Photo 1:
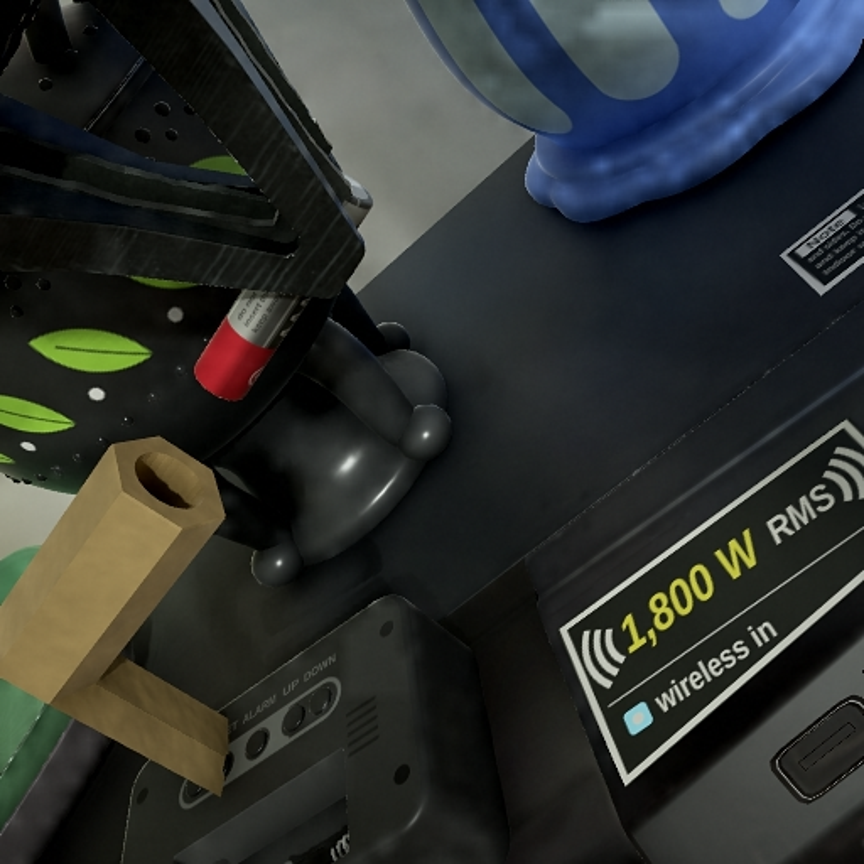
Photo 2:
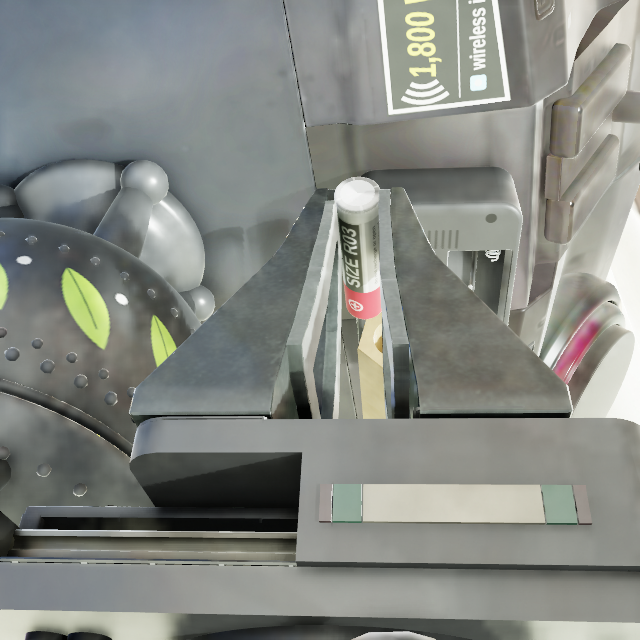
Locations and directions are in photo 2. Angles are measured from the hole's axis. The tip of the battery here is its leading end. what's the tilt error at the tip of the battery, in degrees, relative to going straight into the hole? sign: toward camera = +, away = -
-2°

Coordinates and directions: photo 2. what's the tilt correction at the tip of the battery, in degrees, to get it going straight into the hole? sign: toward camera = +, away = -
+2°

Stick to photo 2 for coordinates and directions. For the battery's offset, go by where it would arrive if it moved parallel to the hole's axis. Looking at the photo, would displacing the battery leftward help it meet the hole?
No

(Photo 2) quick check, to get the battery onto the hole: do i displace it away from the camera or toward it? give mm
away from the camera, 0.7 mm

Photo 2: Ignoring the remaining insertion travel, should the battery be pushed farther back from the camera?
Yes.

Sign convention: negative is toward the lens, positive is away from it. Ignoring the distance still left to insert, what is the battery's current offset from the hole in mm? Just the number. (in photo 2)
-0.7
